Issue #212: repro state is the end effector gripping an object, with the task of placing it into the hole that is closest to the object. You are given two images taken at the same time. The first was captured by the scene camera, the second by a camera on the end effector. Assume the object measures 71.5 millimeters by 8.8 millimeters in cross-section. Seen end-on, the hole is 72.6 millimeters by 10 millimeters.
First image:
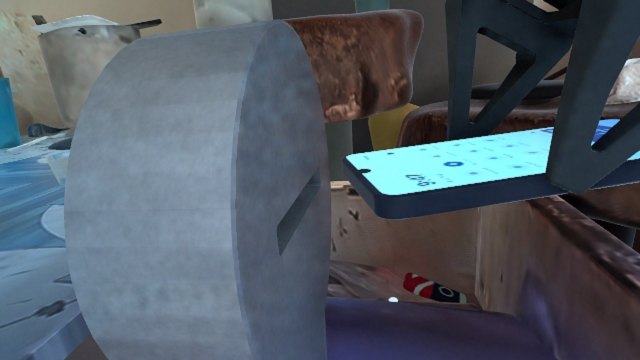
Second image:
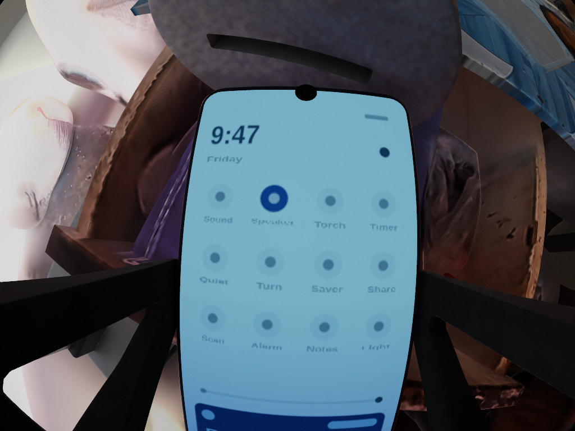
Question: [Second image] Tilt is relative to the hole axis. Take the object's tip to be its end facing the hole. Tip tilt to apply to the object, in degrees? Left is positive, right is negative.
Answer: -17°

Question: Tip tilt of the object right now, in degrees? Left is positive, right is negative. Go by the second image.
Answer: +17°

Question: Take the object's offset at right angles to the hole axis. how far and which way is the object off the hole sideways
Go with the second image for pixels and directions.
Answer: 14.3 mm right

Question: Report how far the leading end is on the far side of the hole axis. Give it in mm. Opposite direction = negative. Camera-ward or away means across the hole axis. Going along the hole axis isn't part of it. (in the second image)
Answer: -7.2

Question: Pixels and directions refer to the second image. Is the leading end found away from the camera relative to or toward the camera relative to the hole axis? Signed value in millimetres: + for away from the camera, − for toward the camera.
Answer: -7.2

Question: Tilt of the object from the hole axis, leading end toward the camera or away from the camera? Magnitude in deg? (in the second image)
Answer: away, 7°
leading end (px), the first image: (355, 182)
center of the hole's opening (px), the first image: (303, 201)
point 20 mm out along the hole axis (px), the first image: (354, 200)
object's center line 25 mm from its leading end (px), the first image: (412, 174)
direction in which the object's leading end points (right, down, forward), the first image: [-0.98, 0.14, -0.11]
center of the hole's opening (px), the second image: (283, 52)
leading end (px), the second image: (305, 92)
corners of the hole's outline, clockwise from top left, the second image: (205, 33), (374, 70), (368, 85), (211, 48)
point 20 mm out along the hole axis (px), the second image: (263, 87)
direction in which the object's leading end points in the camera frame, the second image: [0.05, -0.99, 0.16]
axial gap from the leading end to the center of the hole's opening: 18.9 mm
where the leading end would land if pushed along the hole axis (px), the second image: (321, 57)
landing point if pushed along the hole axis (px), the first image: (311, 183)
